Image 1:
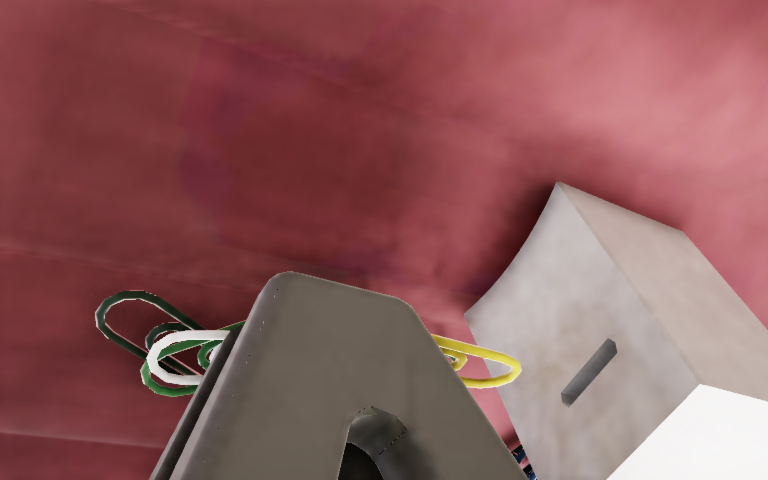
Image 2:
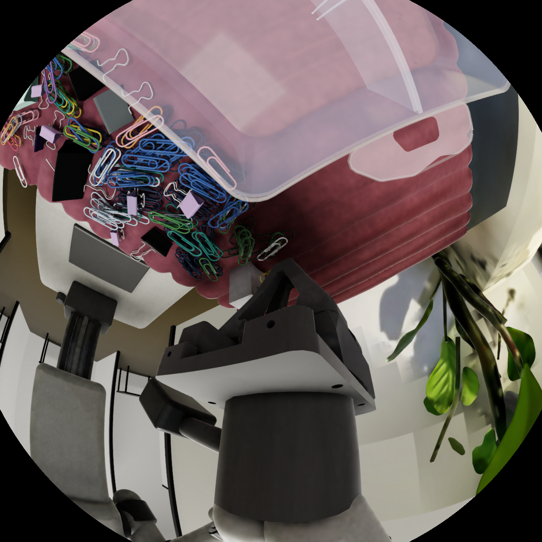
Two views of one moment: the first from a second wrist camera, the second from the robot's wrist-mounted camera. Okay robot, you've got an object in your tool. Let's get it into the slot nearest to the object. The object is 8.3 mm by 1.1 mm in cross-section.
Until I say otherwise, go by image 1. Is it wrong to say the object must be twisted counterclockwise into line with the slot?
No
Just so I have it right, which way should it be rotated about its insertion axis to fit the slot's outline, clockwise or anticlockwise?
Anticlockwise
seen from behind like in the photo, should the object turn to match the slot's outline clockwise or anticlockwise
anticlockwise
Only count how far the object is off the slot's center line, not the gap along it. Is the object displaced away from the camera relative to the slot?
Yes
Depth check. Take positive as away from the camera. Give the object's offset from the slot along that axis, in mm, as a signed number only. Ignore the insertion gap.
+6.6
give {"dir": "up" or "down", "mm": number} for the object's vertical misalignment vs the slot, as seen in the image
{"dir": "down", "mm": 2.3}
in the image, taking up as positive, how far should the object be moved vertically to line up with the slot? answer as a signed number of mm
+2.3 mm
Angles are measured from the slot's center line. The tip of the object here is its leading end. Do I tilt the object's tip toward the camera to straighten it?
No.
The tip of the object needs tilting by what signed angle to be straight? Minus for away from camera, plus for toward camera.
-2°
